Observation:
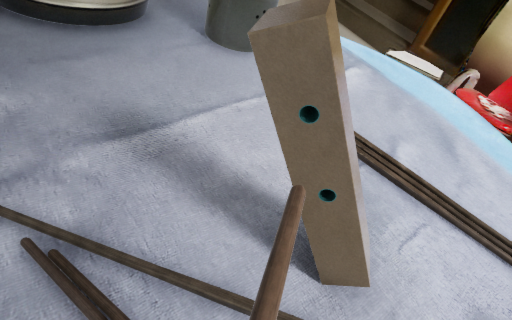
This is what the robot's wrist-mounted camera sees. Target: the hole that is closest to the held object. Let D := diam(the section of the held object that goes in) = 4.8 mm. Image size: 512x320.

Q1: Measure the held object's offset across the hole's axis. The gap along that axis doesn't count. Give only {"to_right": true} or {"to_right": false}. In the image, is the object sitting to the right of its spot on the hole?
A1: {"to_right": true}
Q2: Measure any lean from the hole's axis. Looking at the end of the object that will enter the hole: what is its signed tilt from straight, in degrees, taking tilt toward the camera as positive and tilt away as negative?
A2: -3.2°
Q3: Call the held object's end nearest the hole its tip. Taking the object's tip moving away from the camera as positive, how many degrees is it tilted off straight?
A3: 3.2°
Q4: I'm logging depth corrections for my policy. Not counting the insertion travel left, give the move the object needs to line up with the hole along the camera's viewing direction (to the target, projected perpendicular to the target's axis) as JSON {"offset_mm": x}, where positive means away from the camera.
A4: {"offset_mm": -2.9}
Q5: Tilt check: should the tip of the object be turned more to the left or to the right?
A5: left
